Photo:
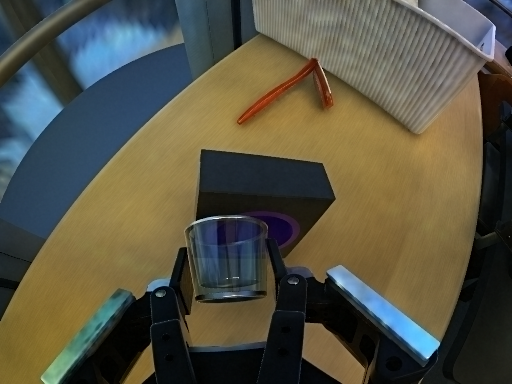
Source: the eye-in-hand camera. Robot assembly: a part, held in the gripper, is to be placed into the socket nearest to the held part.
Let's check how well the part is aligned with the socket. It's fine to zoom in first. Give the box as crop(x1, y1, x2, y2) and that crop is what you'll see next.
crop(50, 114, 320, 384)
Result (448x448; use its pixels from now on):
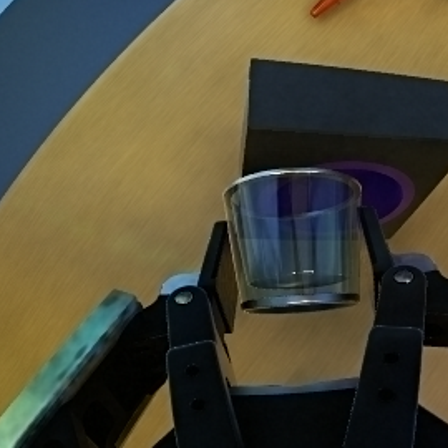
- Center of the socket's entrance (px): (336, 204)
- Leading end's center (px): (292, 195)
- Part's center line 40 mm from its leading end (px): (301, 308)
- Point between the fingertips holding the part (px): (297, 231)
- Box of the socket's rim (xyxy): [268, 168, 403, 232]
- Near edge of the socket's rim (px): (336, 169)
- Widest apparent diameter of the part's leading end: 139 px
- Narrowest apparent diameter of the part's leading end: 49 px
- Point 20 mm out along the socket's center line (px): (341, 250)
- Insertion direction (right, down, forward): [-0.11, -0.79, 0.60]
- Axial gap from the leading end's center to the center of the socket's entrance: 4.9 mm
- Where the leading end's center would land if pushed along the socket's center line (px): (291, 183)
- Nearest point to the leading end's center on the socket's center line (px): (337, 215)
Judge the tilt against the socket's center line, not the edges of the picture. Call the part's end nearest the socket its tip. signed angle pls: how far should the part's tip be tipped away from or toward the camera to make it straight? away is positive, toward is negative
+8°
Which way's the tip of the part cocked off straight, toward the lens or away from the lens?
Toward
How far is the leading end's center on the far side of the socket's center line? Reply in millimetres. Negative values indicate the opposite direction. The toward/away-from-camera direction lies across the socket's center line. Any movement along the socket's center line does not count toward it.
-20.4
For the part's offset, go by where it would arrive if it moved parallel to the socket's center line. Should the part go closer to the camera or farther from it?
Farther
